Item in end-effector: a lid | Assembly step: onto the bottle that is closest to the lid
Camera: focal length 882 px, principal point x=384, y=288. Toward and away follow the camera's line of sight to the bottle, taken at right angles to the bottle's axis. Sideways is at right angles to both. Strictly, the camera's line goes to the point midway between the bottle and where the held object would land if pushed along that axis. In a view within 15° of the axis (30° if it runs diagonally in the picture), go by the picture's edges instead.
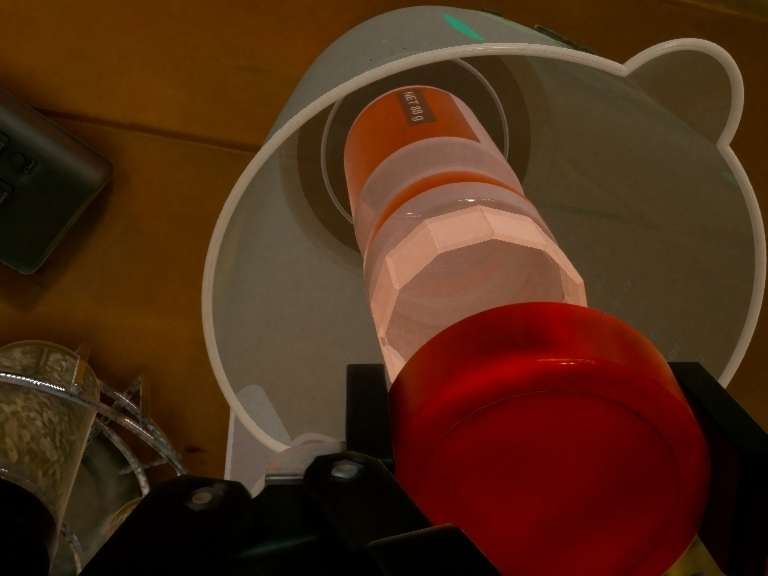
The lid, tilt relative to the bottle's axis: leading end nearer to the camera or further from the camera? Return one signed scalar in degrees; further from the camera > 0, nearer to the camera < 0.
+3
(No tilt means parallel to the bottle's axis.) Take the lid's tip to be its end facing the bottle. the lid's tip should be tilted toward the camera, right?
yes
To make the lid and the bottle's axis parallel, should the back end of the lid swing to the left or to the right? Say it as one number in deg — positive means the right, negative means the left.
+5
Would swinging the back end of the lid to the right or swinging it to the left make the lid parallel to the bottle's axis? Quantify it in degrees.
right, 5°
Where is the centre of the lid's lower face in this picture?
x=529, y=433
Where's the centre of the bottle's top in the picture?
x=485, y=332
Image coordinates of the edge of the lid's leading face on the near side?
x=477, y=309
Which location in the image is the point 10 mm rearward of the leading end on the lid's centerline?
x=538, y=467
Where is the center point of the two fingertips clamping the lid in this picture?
x=518, y=402
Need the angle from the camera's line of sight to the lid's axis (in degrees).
36°
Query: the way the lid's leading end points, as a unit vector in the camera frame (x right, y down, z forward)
[0.00, -0.44, 0.90]
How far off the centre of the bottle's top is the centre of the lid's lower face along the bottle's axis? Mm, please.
40.7 mm
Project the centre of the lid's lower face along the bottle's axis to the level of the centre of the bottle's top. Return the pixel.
x=482, y=324
